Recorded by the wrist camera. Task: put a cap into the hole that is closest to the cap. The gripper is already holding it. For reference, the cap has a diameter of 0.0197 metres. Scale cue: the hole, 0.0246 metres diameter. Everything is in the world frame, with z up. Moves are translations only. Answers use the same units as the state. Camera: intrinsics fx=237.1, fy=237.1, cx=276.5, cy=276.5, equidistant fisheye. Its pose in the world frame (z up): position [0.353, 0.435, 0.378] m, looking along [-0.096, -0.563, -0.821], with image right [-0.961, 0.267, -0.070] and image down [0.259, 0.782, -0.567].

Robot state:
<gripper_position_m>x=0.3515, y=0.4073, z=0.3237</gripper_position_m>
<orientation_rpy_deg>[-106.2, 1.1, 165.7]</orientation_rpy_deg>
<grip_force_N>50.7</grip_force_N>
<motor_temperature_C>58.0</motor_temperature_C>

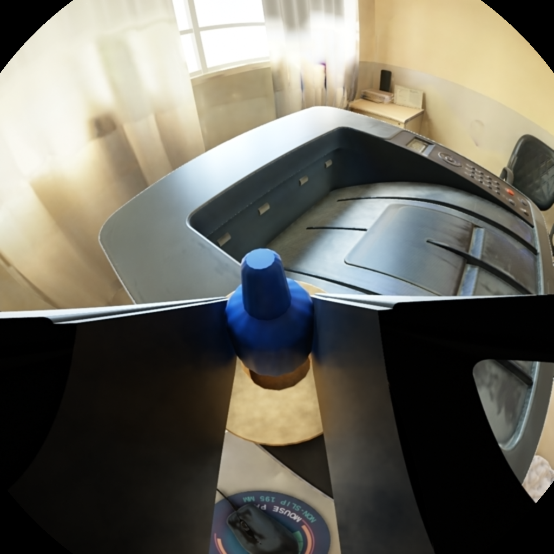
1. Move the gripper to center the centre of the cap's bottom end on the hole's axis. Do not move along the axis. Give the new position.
x=0.3519, y=0.4050, z=0.3237
